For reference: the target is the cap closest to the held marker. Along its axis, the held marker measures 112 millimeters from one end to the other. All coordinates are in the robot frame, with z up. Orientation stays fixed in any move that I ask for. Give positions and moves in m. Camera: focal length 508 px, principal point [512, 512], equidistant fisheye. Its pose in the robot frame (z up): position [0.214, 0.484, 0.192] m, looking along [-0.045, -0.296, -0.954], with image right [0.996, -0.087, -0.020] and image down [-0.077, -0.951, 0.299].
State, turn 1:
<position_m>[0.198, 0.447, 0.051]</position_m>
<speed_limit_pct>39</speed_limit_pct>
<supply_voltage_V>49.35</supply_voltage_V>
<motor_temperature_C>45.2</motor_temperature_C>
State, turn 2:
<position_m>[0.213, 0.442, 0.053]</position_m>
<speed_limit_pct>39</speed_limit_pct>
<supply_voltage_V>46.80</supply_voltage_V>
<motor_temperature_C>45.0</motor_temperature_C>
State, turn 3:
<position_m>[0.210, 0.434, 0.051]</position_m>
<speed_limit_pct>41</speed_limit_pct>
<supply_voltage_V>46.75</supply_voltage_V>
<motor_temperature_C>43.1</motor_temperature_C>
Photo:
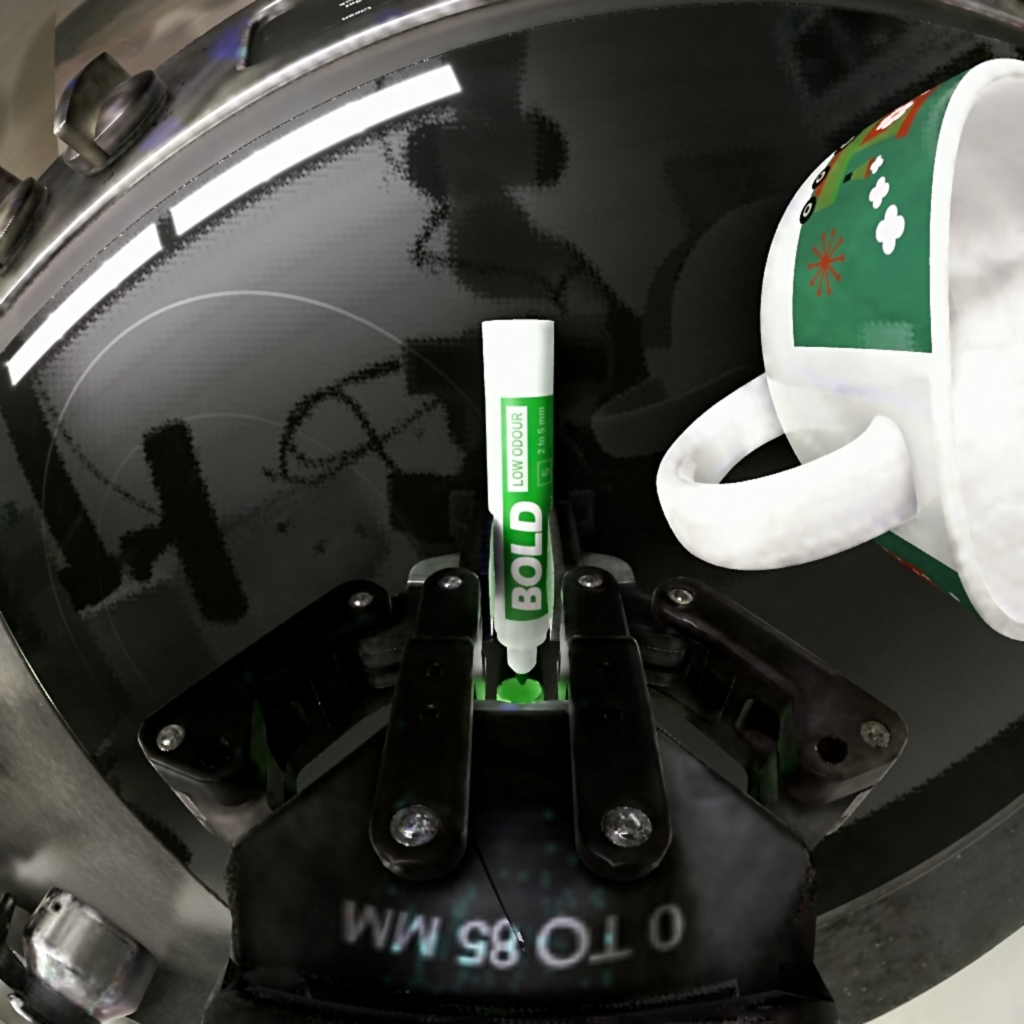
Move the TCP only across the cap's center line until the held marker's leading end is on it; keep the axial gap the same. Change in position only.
[-0.001, 0.000, 0.003]
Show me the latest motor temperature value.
43.1 C
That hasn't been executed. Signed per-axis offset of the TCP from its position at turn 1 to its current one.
[0.012, -0.013, 0.000]
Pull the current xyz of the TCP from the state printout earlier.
[0.210, 0.434, 0.051]
